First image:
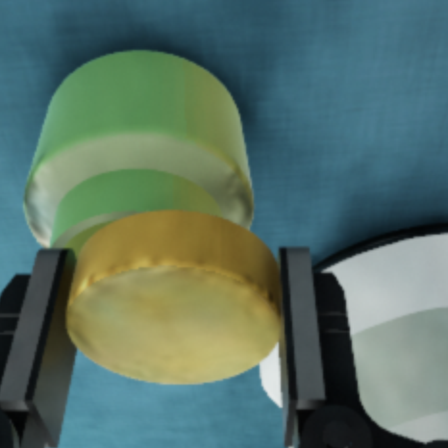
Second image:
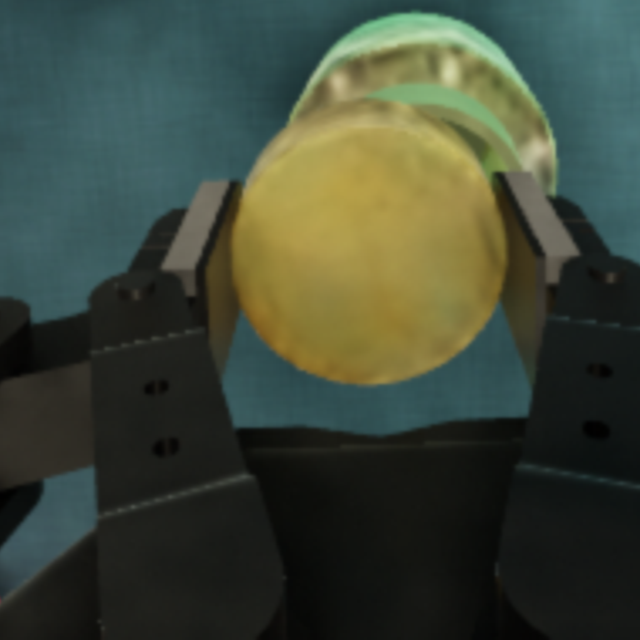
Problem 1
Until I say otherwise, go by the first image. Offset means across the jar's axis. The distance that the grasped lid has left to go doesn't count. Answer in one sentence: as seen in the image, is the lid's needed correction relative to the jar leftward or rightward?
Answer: Its needed correction is leftward.
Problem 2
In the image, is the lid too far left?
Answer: No
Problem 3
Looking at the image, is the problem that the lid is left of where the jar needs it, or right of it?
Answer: It's right of it.
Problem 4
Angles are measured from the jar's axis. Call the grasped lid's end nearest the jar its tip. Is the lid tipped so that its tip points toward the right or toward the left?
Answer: Its tip points toward the right.
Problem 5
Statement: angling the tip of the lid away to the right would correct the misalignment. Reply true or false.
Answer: false
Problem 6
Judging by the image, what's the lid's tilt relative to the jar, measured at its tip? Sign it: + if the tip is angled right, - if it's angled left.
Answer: 4°
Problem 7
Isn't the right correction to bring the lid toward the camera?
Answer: No
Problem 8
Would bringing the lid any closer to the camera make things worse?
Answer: Yes
